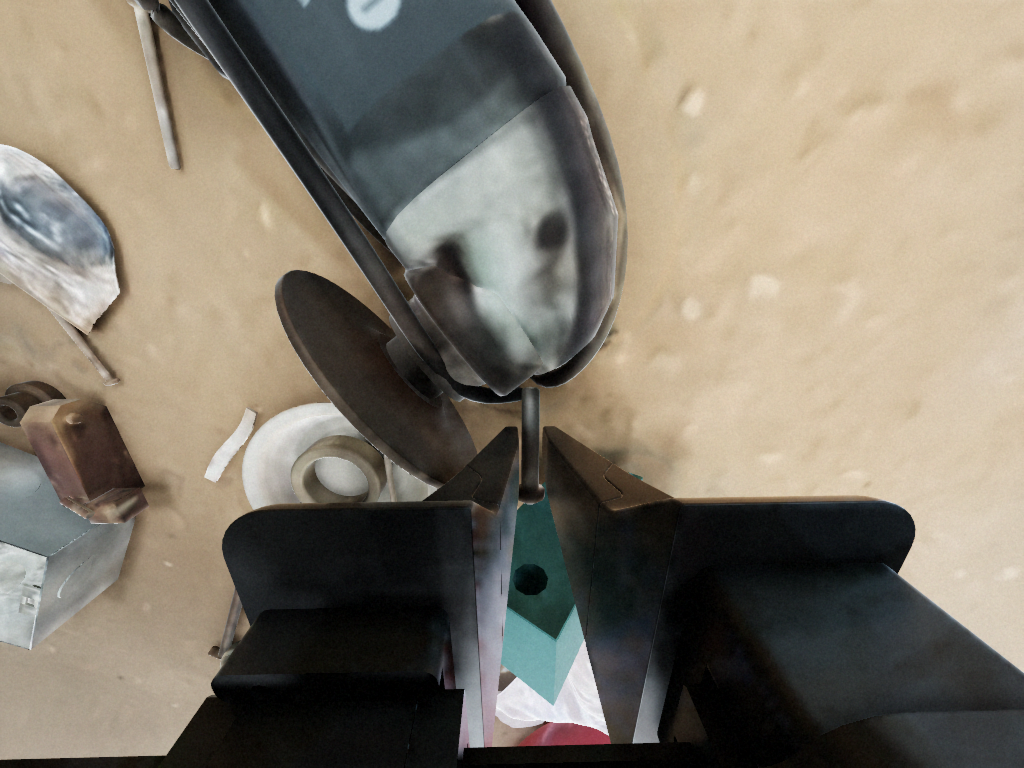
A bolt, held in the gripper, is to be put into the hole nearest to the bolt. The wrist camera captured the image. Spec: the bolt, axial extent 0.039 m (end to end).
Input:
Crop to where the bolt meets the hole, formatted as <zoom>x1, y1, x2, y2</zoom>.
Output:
<zoom>410, 350, 730, 670</zoom>
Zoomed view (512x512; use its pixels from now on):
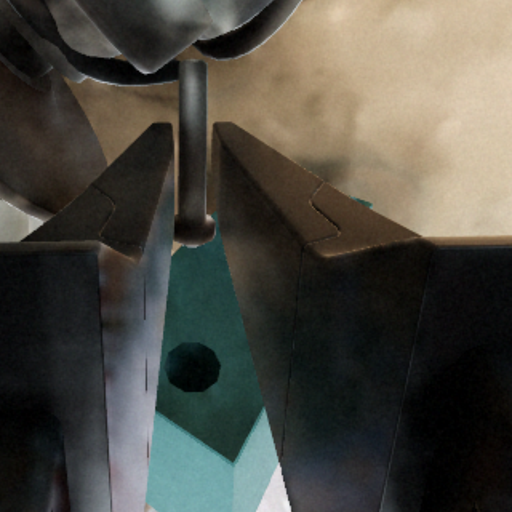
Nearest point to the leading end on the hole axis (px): [193, 252]

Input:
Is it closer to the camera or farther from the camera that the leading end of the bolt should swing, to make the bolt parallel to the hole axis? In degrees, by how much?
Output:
12.2 deg farther

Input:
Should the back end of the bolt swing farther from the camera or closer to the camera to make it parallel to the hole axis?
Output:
Closer
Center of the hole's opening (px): [192, 366]
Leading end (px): [191, 240]
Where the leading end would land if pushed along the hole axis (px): [191, 351]
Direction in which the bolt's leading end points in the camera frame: [0.00, 0.99, 0.14]

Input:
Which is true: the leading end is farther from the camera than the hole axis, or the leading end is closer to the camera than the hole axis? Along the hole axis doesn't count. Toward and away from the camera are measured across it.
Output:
Farther

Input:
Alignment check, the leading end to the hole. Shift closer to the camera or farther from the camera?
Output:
Closer
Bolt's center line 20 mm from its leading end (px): [192, 150]

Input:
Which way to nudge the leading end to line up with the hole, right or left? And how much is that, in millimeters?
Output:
0.3 mm right
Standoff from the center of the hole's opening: 32.1 mm
